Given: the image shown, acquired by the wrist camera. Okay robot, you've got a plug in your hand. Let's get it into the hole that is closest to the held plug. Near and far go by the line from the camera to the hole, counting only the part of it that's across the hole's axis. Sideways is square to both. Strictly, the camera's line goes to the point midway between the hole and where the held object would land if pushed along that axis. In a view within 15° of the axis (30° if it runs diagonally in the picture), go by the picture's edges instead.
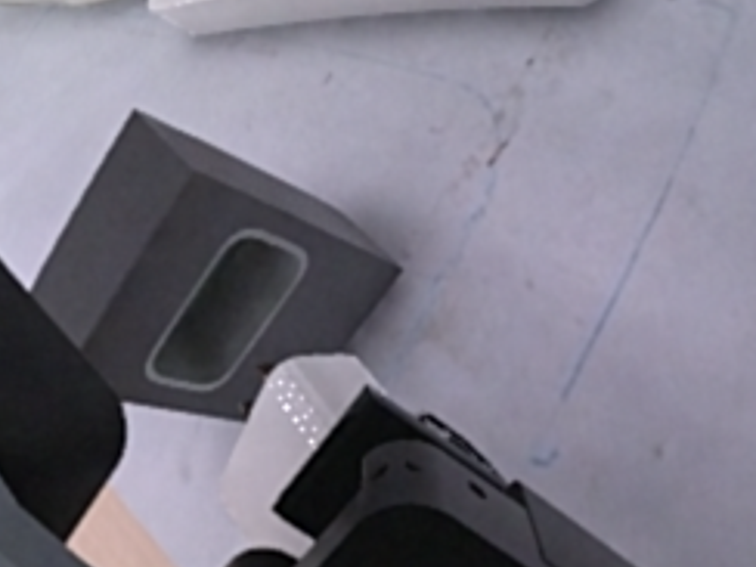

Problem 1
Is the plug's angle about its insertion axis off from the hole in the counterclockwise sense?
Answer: Yes.
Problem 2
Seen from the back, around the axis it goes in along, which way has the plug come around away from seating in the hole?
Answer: Counterclockwise
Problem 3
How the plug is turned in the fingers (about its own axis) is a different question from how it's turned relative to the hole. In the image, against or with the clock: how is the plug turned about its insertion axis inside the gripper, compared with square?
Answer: against the clock
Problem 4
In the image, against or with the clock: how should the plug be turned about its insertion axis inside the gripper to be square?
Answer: with the clock
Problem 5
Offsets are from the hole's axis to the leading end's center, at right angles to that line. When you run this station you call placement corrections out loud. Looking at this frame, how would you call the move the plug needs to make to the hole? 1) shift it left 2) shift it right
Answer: 2
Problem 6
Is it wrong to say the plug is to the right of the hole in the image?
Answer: Yes
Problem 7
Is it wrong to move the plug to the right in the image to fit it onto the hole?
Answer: No
